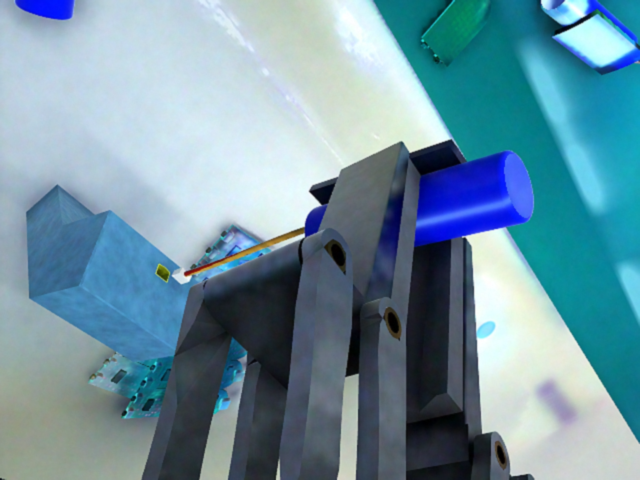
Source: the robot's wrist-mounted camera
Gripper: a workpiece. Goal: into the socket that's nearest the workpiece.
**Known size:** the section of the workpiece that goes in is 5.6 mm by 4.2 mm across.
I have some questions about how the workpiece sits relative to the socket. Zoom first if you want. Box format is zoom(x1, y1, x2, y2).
zoom(130, 210, 250, 330)
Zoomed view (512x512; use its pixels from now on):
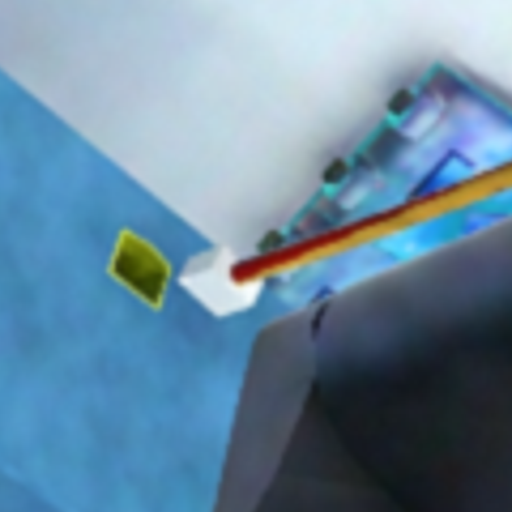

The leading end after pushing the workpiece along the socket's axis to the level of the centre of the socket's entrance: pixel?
[160, 295]

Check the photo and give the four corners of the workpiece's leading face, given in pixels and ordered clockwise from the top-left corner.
[193, 252], [232, 289], [216, 317], [175, 280]

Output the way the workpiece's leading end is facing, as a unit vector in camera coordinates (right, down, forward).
[-0.75, 0.19, 0.63]

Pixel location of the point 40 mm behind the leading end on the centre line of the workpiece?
[487, 212]

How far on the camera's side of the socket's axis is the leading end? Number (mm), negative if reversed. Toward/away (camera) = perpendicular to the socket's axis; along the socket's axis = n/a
-1.7

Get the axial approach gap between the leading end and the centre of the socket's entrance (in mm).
5.5 mm

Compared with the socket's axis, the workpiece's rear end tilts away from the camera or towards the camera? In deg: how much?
Towards, 12°

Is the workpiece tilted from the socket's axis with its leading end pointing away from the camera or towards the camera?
Away

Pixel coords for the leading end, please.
[204, 285]

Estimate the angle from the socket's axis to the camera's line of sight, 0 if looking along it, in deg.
48°

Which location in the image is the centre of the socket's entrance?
[141, 267]
